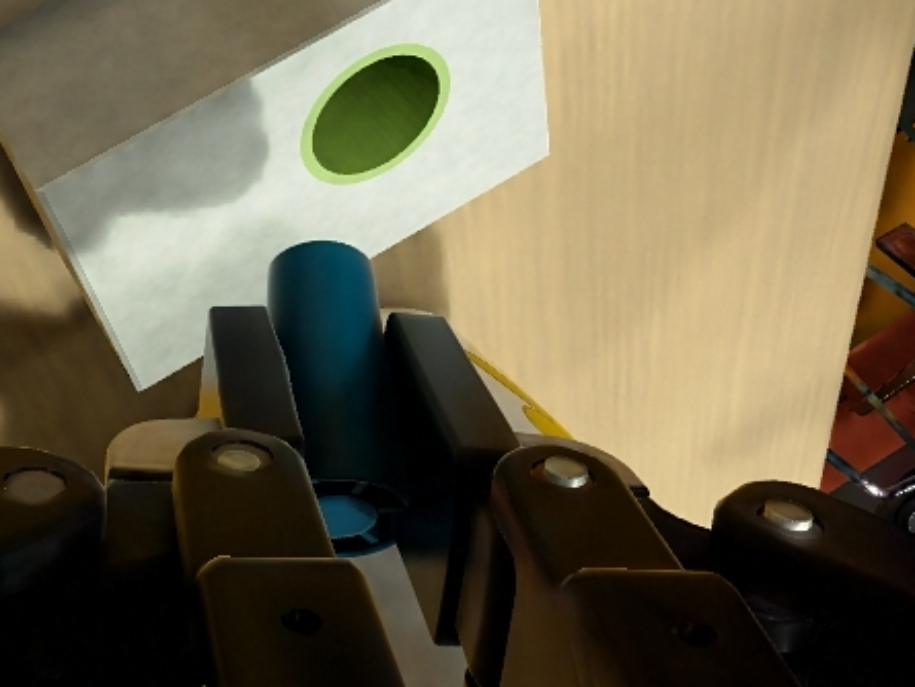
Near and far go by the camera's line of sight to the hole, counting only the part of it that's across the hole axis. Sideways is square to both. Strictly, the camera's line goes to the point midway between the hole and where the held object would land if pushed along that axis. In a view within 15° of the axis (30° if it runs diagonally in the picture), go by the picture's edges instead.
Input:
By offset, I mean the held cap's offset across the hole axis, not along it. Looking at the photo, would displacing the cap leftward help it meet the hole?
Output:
No

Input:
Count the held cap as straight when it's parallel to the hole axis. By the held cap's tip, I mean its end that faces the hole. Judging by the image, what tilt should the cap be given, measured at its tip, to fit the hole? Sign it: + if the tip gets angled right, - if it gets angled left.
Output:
-25°

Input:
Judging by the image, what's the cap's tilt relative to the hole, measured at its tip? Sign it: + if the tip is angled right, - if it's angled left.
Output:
25°

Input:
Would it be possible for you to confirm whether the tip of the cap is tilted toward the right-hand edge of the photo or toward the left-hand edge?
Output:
It is tilted toward the right-hand edge.
